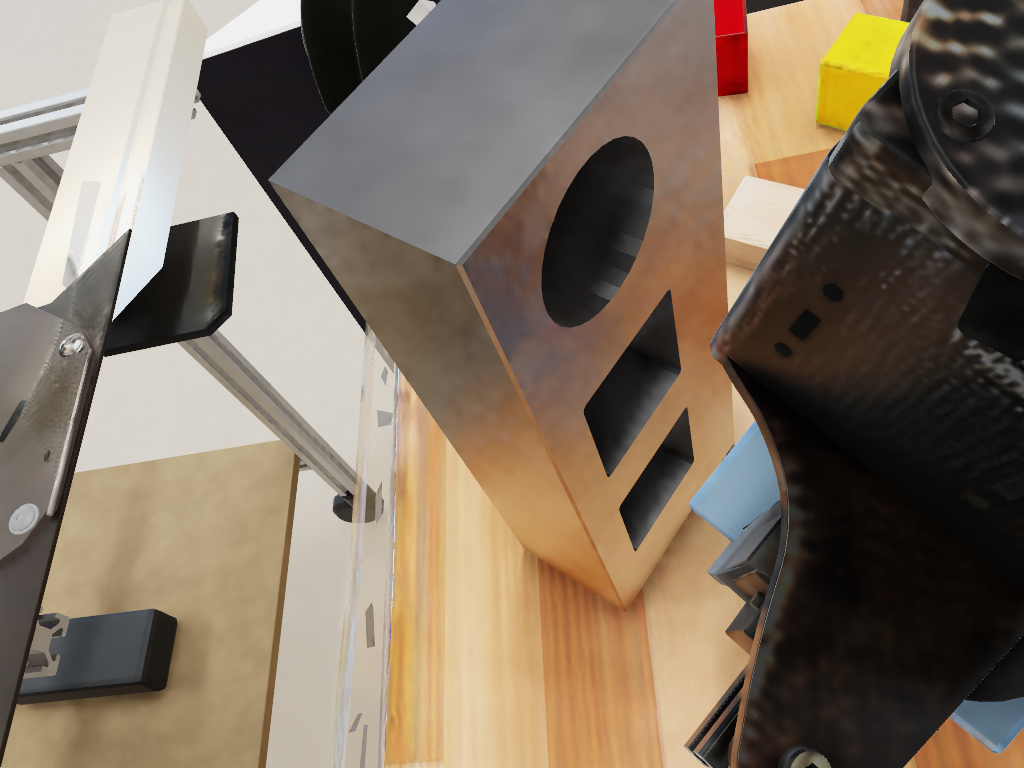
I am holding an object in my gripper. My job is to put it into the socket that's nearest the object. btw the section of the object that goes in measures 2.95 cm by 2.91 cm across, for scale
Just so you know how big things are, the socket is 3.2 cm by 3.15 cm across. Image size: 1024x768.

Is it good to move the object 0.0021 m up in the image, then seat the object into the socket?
No. Tilt the object's rear end 12° up in the image and 9° closer to the camera, pivoting on its leading end. Turn it 18° clockwise, as seen from its rear end. Then make that move, and push it straight in.
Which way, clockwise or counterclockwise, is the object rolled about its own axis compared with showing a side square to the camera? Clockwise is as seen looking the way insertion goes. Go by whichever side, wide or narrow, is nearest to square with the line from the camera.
Clockwise
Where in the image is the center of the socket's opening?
(637, 388)
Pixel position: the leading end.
(738, 448)
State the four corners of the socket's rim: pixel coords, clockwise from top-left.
(670, 287), (682, 370), (607, 479), (582, 409)
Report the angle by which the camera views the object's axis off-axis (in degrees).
87
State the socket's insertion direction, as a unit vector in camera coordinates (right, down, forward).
[-0.78, -0.41, 0.48]
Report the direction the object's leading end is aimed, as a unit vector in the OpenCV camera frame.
[-0.74, -0.60, 0.31]
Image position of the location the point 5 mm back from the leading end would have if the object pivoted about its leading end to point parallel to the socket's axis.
(761, 460)
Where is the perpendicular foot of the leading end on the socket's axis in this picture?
(742, 438)
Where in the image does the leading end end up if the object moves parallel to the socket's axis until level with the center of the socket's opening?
(633, 397)
